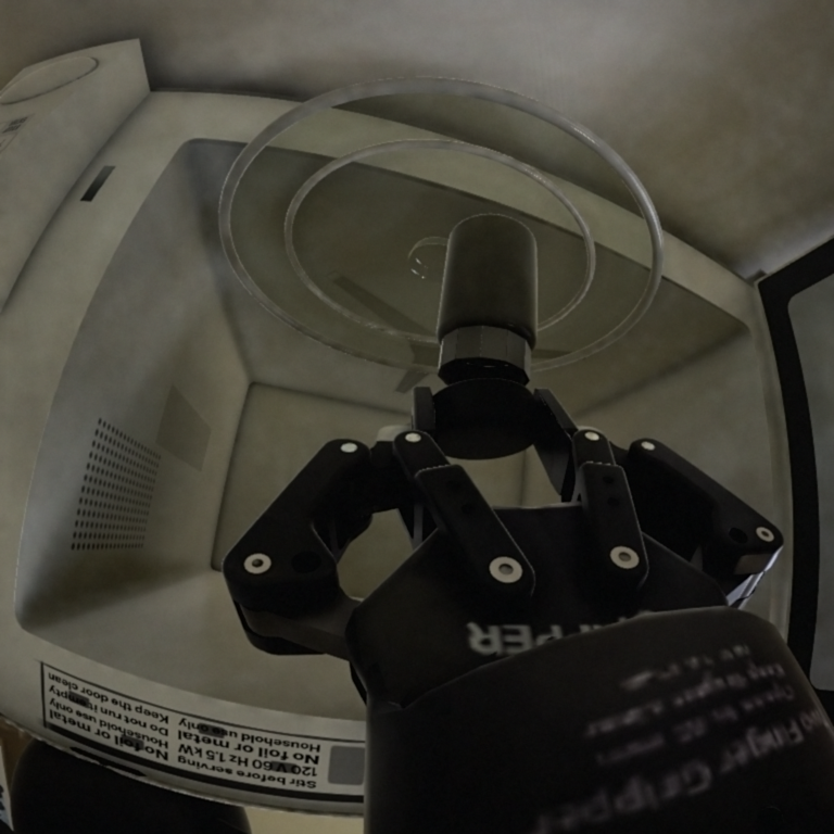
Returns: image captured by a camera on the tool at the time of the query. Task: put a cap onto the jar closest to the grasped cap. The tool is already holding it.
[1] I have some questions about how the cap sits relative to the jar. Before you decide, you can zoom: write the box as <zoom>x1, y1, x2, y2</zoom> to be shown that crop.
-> <zoom>360, 320, 550, 510</zoom>
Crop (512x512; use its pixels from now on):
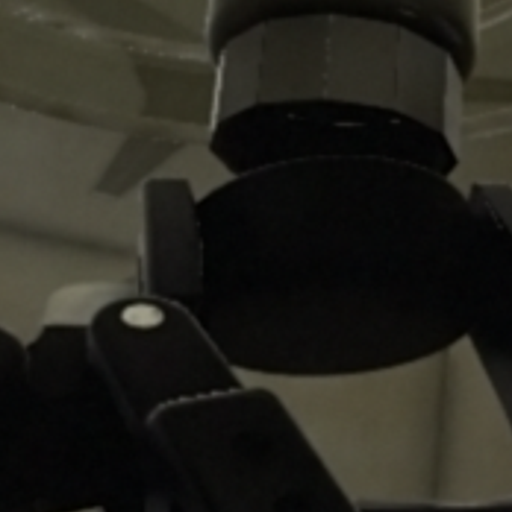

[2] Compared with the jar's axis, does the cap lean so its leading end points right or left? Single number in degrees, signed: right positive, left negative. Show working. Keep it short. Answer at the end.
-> Leading end at (326, 223)
10 mm back along its center line: (331, 284)
If it were straight, that would be at (321, 287)
The difference has a component of 10.3 px right
At about 6.91 px/mm, that's 10.3 / 6.91 = 1.5 mm
Its tail end leans asin(1.5 / 10) = 9° that way, so its leading end points left
Final answer: -9

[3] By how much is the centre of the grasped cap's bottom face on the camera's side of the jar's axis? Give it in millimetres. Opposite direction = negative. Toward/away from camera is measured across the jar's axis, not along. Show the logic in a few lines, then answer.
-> Leading end at (326, 223), jar at (332, 155)
Gap along the axis ≈ 9.2 mm
Pushed straight on, it lands at (331, 166)
Its miss has a component of 10.6 px away from the camera
Scale that way ≈ 2.7 px/mm
Offset = 10.6 / 2.7 = 3.9 mm
Final answer: -3.9

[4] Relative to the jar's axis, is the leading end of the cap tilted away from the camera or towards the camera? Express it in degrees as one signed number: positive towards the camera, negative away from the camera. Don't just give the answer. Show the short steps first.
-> If it were straight, the cap would be seen about 69° from end-on
It's seen about 63° from end-on
Its tail end leans 69 - 63 = 6° towards the camera, so its leading end points away from the camera
Final answer: -6

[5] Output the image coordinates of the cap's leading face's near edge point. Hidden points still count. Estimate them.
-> (330, 149)

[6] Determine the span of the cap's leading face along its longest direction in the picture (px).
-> 288

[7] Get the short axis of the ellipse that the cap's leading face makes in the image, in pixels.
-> 131

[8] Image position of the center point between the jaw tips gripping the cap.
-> (323, 247)

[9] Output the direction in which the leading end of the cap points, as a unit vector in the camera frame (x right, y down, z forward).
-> [0.00, -0.90, 0.43]
